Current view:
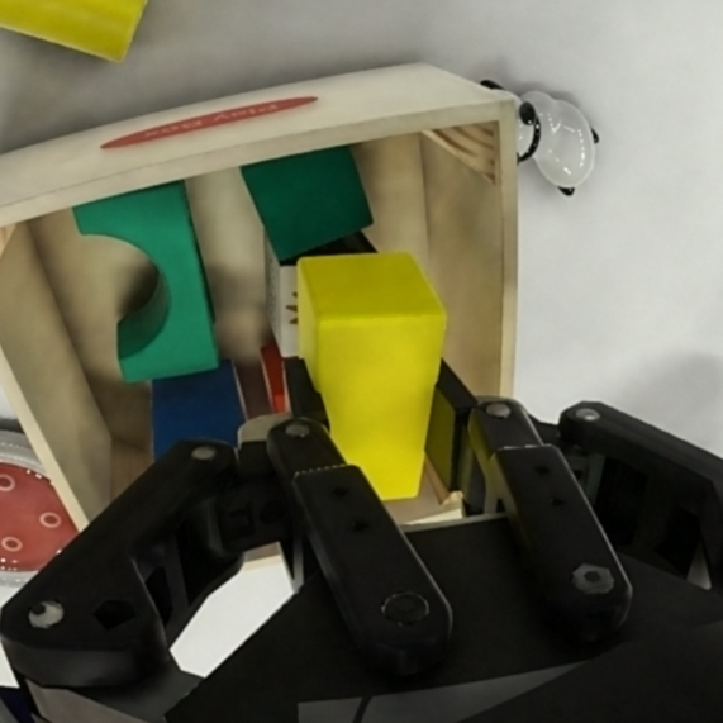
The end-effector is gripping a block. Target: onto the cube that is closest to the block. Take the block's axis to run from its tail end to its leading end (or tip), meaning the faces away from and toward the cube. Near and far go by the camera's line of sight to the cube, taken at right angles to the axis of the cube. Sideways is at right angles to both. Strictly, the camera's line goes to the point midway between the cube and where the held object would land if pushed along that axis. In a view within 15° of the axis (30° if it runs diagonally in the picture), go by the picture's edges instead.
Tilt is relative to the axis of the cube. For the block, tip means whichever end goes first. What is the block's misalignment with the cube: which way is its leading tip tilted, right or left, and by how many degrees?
Right, 6 degrees
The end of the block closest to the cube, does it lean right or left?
It leans right.
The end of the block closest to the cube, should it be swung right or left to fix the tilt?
It should be swung left.
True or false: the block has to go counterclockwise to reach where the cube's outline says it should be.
False.
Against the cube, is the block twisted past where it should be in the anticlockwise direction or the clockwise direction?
anticlockwise
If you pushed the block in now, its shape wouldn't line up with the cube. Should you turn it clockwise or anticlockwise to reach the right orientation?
Turn it clockwise.
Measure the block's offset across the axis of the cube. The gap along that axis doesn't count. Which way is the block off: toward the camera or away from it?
Away from the camera, 3.9 mm.
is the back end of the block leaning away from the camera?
yes
